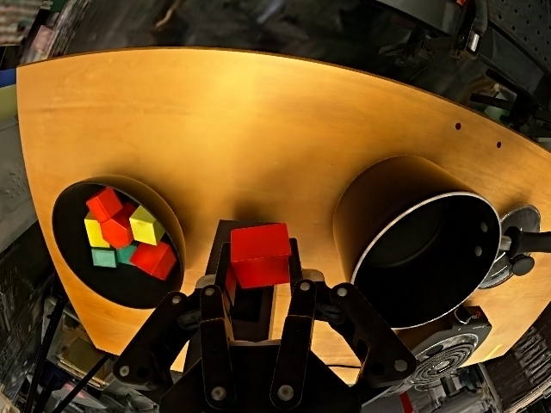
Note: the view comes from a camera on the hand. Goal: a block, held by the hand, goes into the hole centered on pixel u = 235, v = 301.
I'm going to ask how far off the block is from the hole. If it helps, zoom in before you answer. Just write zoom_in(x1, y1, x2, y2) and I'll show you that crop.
zoom_in(160, 210, 360, 410)
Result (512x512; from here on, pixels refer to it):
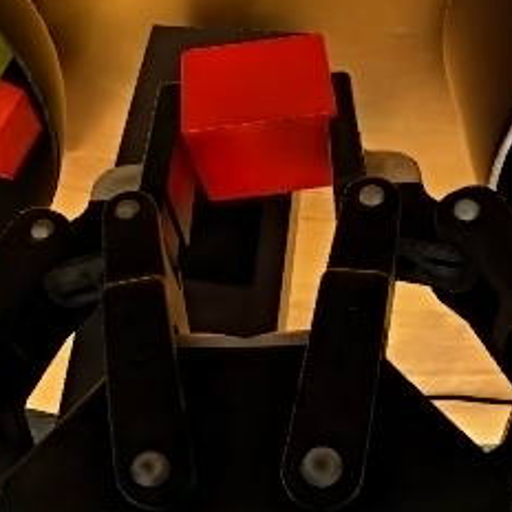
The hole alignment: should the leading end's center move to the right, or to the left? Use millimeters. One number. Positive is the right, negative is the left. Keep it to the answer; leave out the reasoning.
-29.3
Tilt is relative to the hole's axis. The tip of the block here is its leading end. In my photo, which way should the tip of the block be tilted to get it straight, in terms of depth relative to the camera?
Away from the camera
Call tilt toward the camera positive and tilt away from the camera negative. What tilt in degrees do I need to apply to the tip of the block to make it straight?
-5.0°
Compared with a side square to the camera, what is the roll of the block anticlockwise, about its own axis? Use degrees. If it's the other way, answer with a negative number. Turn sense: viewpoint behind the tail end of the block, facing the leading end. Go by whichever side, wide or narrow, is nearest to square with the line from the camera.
-5.9
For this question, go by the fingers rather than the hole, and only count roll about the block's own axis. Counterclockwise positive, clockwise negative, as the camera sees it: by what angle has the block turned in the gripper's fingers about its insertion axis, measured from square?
4.2°
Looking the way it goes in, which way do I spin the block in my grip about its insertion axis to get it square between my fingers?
Clockwise
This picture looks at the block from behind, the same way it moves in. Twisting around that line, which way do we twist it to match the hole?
Clockwise.
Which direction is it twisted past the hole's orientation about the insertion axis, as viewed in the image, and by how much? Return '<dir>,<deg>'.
counterclockwise,11.8
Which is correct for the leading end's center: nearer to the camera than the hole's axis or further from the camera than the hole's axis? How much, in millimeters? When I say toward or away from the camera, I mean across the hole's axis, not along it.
2.6 mm further
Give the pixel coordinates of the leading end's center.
[271, 156]
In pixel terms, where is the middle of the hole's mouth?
[192, 233]
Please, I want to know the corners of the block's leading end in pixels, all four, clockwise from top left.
[206, 127], [330, 111], [342, 186], [209, 203]
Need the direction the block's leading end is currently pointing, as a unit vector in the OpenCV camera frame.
[0.09, 0.71, 0.70]
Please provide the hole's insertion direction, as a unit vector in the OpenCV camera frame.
[0.04, 0.65, 0.76]
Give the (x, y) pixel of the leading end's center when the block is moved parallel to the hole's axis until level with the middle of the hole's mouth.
[278, 199]
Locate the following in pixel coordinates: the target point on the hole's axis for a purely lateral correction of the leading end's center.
[173, 194]
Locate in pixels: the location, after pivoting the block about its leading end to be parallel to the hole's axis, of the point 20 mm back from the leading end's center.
[266, 120]
